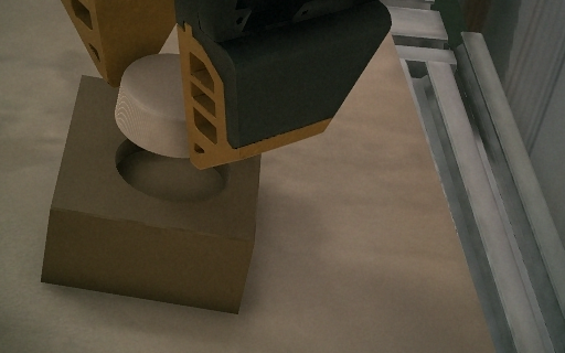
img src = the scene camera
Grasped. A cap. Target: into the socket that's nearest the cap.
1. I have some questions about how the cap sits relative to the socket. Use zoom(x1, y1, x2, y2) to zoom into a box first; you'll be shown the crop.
zoom(40, 20, 270, 250)
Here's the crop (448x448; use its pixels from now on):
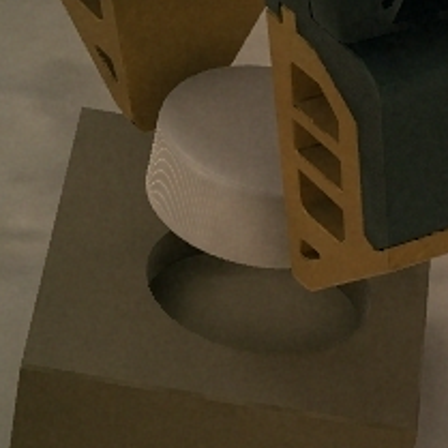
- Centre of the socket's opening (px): (259, 281)
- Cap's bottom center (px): (259, 197)
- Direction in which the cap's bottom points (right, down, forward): [-0.20, 0.77, 0.61]
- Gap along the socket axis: 20 mm
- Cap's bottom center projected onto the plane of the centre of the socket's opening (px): (241, 294)
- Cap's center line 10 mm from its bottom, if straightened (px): (268, 146)

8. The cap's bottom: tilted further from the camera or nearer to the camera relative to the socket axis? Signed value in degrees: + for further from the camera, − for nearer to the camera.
+0.4

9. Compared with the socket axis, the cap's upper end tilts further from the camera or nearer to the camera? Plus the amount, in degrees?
0.4° nearer

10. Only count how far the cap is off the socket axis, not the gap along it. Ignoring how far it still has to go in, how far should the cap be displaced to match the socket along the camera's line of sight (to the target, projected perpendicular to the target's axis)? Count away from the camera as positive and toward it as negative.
+4 mm

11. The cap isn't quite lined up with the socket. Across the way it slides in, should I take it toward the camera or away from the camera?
away
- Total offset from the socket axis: 5 mm
